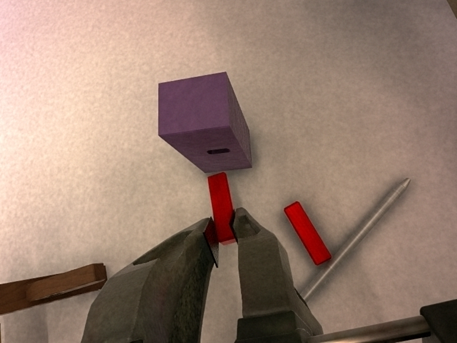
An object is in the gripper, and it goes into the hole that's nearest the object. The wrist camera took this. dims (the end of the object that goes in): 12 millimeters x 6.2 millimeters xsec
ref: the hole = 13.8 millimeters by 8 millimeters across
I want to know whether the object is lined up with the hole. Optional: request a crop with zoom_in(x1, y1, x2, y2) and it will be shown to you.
zoom_in(160, 120, 280, 240)
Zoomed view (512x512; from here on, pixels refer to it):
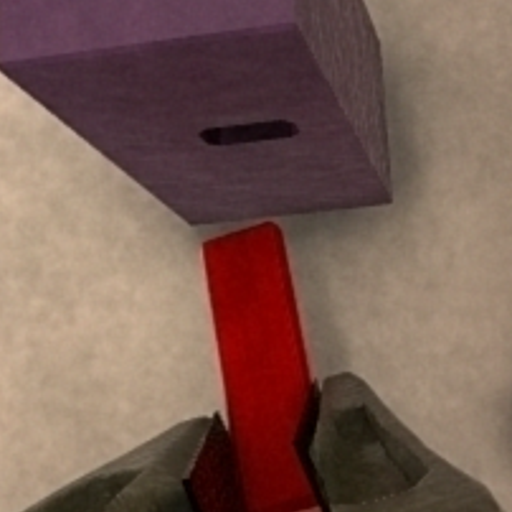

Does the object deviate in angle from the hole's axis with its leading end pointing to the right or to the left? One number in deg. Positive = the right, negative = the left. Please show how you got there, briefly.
Leading end at (239, 232)
30 mm back along its center line: (279, 431)
If it were straight, that would be at (249, 446)
The difference has a component of 30.2 px to the right
At about 7.45 px/mm, that's 30.2 / 7.45 = 4.1 mm
Its tail end leans asin(4.1 / 30) = 8° that way, so its leading end points to the left
Final answer: -8

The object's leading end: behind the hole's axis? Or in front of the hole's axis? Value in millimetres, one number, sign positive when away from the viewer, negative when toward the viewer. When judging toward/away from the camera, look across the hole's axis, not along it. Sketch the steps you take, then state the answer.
Leading end at (239, 232), hole at (249, 133)
Gap along the axis ≈ 12.4 mm
Pushed straight in, it lands at (236, 149)
Its miss has a component of 15.5 px away from the viewer
Scale that way ≈ 2.21 px/mm
Offset = 15.5 / 2.21 = 7.0 mm
Final answer: 7.0

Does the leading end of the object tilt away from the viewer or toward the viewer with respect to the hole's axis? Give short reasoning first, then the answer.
If it were straight, the object would be seen about 76° from end-on
It's seen about 62° from end-on
Its tail end leans 76 - 62 = 14° toward the viewer, so its leading end points away from the viewer
Final answer: away

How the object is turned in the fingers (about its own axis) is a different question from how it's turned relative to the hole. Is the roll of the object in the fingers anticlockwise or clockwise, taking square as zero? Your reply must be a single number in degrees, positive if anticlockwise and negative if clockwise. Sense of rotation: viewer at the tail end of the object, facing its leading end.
0

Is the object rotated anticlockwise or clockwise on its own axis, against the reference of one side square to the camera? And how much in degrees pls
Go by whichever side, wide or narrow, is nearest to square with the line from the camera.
anticlockwise, 12 deg

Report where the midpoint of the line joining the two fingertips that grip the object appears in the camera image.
(277, 435)

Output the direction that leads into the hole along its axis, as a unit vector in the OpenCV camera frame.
[-0.05, -0.97, 0.25]

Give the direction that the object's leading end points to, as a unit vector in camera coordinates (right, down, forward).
[-0.19, -0.86, 0.46]

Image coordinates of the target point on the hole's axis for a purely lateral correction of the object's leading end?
(253, 219)
